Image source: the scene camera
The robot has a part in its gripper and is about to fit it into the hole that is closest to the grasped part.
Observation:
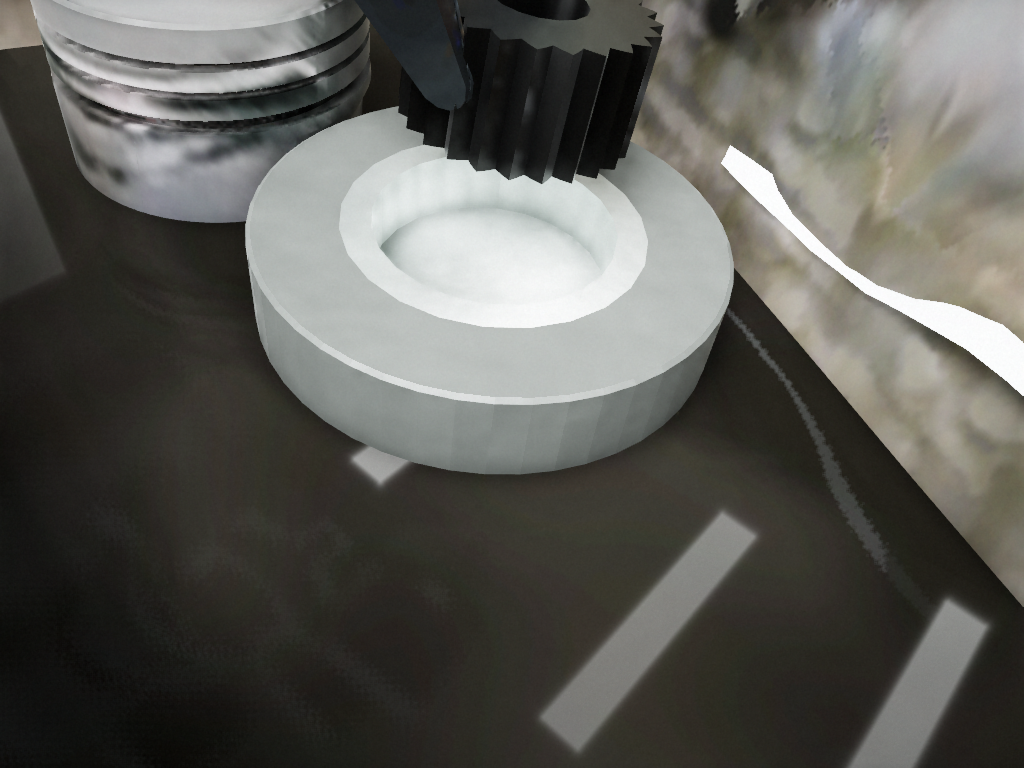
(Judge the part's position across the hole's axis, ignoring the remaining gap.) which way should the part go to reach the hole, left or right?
left

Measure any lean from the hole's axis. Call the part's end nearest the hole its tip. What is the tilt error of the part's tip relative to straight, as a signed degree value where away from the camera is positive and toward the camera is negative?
-4°

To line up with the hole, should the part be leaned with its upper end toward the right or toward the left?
Its upper end should be leaned toward the left.

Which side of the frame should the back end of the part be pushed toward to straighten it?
Left

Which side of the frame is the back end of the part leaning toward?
Right

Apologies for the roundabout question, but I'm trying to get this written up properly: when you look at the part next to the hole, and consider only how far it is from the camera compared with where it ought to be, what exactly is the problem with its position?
It's too far from the camera

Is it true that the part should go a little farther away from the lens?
No
